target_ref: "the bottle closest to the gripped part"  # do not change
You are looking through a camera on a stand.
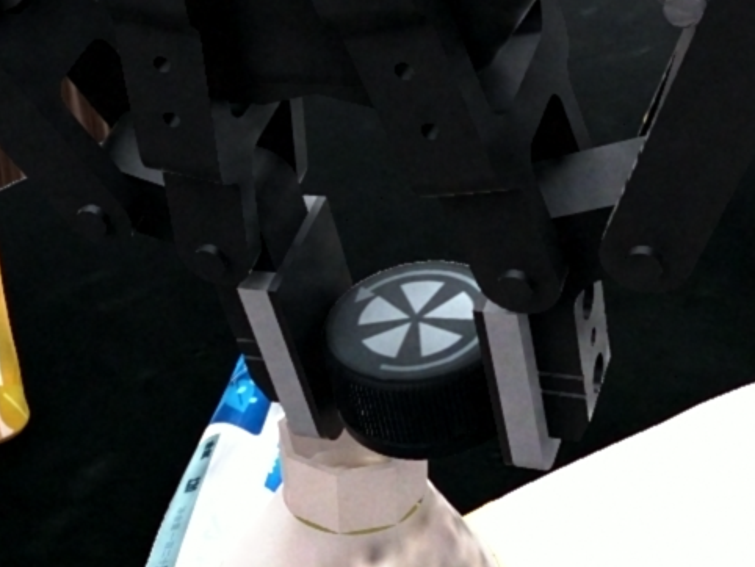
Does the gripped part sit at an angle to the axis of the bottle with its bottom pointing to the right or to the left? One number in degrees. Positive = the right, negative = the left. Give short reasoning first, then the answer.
Bottom at (432, 392)
10 mm back along its center line: (422, 347)
If it were straight, that would be at (431, 341)
The difference has a component of 9.8 px to the left
At about 6.2 px/mm, that's 9.8 / 6.2 = 1.6 mm
Its back end leans asin(1.6 / 10) = 9° that way, so its bottom points to the right
Answer: +9

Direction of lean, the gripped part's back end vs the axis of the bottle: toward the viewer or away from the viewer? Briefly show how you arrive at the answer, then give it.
If it were straight, the gripped part would be seen about 54° from end-on
It's seen about 48° from end-on
Its back end leans 54 - 48 = 6° toward the viewer, so its bottom points away from the viewer
Answer: toward

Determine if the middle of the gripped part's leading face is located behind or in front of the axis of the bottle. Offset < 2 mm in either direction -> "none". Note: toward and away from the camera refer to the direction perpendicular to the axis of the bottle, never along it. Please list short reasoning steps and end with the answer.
Bottom at (432, 392), bottle at (351, 428)
Gap along the axis ≈ 9.1 mm
Pushed straight on, it lands at (432, 435)
Its miss has a component of 9.2 px toward the viewer
Scale that way ≈ 3.57 px/mm
Offset = 9.2 / 3.57 = 2.6 mm
Answer: in front

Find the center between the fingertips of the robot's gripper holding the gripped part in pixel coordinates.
(430, 386)

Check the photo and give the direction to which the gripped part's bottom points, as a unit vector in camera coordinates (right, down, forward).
[0.20, 0.75, 0.63]

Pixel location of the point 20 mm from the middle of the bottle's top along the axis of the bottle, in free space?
(347, 330)
